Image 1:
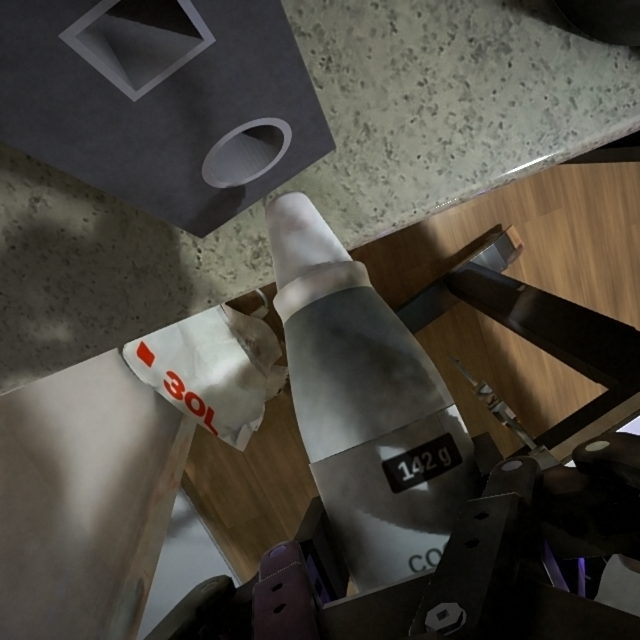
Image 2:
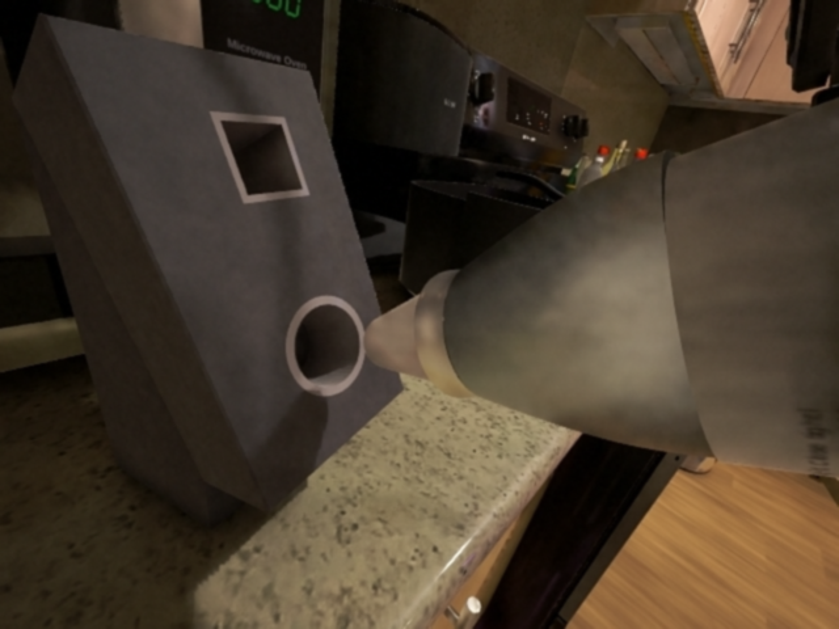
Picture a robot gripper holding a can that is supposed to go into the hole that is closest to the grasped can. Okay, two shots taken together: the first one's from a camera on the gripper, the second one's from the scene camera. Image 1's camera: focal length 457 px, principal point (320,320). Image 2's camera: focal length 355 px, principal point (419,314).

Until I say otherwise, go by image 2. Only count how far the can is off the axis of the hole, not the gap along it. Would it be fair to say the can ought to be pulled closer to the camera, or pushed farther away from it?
pulled
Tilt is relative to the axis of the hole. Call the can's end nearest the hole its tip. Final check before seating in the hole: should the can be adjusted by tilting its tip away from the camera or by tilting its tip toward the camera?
It should be adjusted by tilting its tip 10° toward the camera.
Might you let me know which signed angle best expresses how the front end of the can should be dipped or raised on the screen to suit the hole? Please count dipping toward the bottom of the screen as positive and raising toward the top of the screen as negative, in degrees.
-4°
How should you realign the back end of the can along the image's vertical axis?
Tilt it down
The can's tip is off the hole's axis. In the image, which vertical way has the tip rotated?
Down
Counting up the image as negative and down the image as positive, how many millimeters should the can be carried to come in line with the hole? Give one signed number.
+1 mm
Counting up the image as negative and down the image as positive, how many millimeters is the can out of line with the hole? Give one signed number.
-1 mm
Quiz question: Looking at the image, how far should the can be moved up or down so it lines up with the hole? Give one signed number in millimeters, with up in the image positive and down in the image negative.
-1 mm
